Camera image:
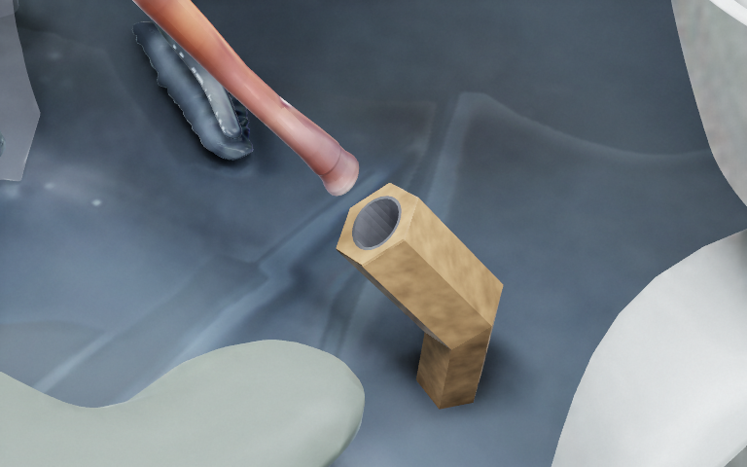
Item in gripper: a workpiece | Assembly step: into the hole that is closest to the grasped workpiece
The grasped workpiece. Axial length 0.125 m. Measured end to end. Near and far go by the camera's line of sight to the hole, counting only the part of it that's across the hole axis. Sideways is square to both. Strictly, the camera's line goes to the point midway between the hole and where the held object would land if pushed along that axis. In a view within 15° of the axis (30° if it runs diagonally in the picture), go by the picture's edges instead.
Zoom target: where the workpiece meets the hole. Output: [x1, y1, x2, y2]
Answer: [210, 30, 470, 290]
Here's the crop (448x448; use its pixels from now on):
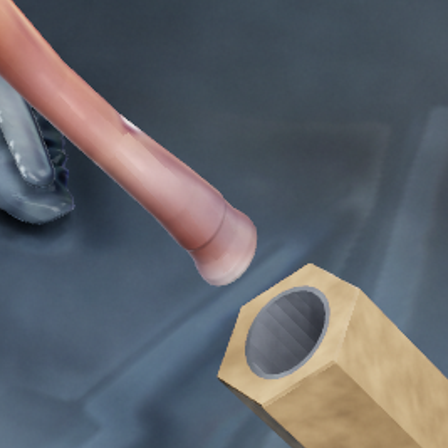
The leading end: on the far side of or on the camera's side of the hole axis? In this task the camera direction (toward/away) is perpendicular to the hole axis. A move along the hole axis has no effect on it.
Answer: Camera's side
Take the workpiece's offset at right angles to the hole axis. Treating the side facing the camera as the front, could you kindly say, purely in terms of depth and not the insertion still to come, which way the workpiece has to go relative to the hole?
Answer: Toward the back
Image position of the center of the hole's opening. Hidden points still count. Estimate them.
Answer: x=285, y=332
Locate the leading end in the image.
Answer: x=233, y=257
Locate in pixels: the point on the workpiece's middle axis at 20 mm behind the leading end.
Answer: x=142, y=168
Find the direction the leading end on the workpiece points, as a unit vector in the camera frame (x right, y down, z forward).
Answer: [0.58, 0.55, 0.60]
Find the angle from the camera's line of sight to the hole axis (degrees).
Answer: 53°
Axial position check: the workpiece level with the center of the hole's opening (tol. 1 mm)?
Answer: No
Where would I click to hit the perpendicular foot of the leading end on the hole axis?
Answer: x=205, y=254
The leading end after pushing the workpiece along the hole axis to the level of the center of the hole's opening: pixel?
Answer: x=314, y=336
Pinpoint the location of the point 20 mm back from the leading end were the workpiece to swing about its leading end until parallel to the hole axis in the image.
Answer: x=143, y=167
